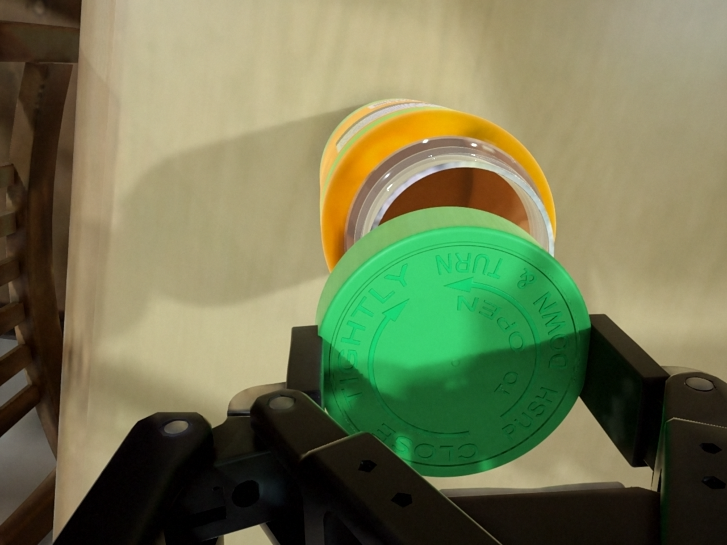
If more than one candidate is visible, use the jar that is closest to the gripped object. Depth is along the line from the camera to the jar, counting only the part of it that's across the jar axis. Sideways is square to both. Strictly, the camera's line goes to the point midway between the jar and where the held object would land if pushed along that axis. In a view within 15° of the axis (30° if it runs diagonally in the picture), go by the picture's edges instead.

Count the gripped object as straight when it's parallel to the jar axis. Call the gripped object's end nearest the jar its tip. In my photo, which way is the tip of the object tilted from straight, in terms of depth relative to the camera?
Toward the camera
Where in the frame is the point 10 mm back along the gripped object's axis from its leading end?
[448, 346]
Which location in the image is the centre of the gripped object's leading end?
[441, 330]
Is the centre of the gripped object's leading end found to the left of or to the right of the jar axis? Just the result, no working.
left
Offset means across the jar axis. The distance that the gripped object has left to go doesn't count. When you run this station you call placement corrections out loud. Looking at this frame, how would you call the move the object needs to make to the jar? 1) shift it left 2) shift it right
2
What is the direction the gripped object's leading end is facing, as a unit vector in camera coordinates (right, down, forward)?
[-0.06, -0.33, 0.94]
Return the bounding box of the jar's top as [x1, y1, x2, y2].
[365, 161, 555, 344]
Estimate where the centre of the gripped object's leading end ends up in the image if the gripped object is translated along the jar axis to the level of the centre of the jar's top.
[423, 290]
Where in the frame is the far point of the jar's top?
[503, 333]
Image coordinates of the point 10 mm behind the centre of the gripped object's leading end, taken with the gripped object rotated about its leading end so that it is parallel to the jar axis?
[448, 345]
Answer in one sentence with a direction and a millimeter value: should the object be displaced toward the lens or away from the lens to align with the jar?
It should be displaced 3.4 mm toward the lens.
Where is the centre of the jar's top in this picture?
[460, 257]
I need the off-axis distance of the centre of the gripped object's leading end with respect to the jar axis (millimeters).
15.9
